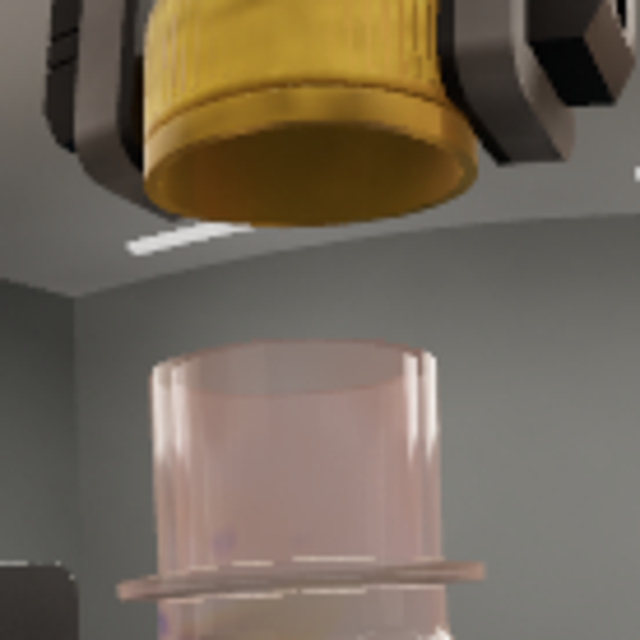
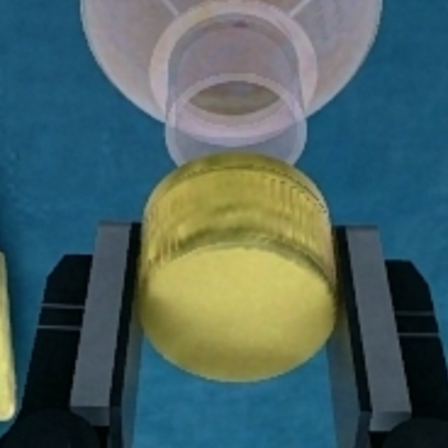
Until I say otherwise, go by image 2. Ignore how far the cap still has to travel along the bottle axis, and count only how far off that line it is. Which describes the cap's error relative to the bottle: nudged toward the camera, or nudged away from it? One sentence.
It's nudged away from the camera.
